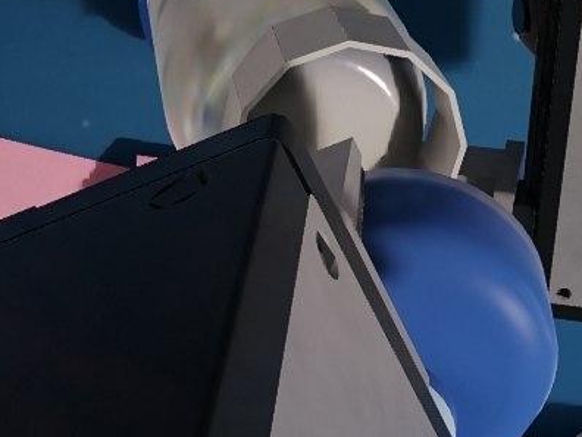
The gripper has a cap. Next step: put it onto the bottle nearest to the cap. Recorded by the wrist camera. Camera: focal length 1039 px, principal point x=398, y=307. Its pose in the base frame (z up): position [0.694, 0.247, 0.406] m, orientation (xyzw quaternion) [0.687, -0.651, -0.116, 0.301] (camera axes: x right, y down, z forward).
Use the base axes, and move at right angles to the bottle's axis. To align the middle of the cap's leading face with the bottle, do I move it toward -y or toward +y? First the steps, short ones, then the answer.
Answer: Move to the right ≈ 2.7 mm, along [0.44, -0.90, 0.00]
Move away from the viewer ≈ -12.8 mm, along [-0.90, -0.44, 0.00]
y: 2.7 × -0.9 + -12.8 × -0.44 = 3.2 mm
=> +y
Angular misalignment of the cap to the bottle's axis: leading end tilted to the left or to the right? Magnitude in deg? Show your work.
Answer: Leading end at x=397, y=300
10 mm back along its center line: x=396, y=329
If it were straight, that would be at x=409, y=328
The difference has a component of 12.5 px to the left
At about 5.1 px/mm, that's 12.5 / 5.1 = 2.5 mm
Its tail end leans asin(2.5 / 10) = 14° that way, so its leading end points to the right
=> right, 14 deg
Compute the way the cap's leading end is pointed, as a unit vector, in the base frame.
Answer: [0.02, -0.26, -0.96]
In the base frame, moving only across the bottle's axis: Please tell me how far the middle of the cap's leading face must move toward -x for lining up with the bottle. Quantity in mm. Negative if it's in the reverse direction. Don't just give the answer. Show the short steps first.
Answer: Move to the right ≈ 2.7 mm, along [0.44, -0.90, 0.00]
Move away from the viewer ≈ -12.8 mm, along [-0.90, -0.44, 0.00]
x: 2.7 × 0.44 + -12.8 × -0.9 = 12.7 mm
=> -12.7
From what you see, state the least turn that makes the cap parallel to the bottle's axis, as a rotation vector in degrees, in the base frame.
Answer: [15, 1, 0]
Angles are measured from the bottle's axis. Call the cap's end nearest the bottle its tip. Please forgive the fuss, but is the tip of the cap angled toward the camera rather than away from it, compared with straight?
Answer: No
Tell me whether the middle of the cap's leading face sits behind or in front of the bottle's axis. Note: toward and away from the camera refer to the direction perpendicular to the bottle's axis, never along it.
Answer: behind
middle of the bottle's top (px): x=351, y=157
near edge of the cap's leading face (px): x=348, y=174
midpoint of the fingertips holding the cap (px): x=397, y=307
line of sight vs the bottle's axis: 29 deg
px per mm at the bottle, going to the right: 4.4
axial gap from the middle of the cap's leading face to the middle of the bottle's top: 38.8 mm
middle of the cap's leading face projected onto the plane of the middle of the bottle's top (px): x=359, y=206
